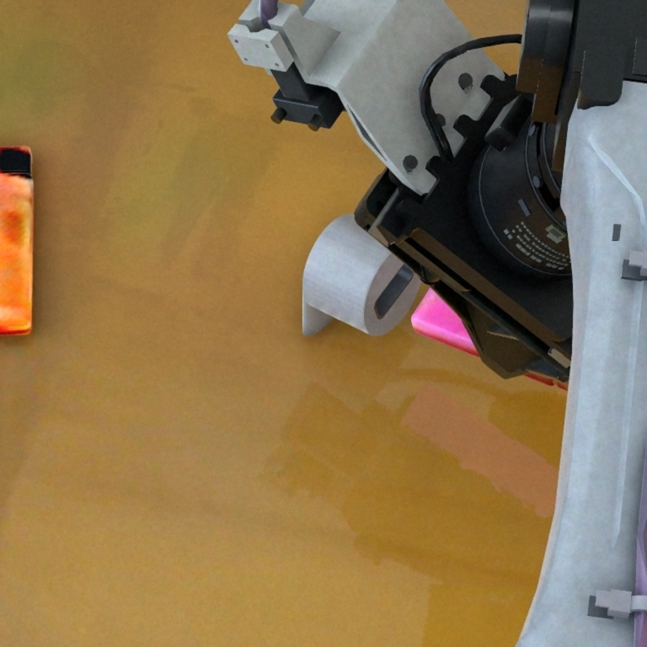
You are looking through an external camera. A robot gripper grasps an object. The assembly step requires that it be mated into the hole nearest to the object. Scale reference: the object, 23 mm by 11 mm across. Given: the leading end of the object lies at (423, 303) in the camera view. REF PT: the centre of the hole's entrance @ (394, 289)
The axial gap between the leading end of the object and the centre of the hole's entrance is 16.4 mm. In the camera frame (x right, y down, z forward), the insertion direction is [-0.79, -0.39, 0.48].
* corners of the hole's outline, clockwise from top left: (407, 259), (413, 275), (380, 319), (374, 303)
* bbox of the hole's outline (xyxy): [374, 259, 413, 319]
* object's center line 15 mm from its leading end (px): (455, 316)
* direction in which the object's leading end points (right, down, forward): [-0.84, -0.34, 0.42]
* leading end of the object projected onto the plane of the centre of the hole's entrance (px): (390, 288)
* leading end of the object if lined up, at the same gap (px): (426, 305)
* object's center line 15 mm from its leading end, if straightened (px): (453, 318)
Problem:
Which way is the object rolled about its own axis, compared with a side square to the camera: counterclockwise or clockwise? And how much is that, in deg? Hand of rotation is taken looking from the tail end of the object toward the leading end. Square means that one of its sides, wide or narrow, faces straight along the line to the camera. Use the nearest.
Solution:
clockwise, 27°
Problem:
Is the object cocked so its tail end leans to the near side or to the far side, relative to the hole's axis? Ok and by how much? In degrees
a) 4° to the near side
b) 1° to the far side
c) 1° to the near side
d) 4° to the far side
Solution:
d
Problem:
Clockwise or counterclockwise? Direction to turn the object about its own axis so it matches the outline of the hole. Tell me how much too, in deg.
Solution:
counterclockwise, 2°
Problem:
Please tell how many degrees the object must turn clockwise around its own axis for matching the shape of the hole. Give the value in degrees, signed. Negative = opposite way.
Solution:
-2
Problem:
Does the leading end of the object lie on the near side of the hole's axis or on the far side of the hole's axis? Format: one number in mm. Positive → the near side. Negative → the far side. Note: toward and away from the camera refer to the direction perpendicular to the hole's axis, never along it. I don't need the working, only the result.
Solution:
3
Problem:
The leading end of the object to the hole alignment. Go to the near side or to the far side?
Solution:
far side
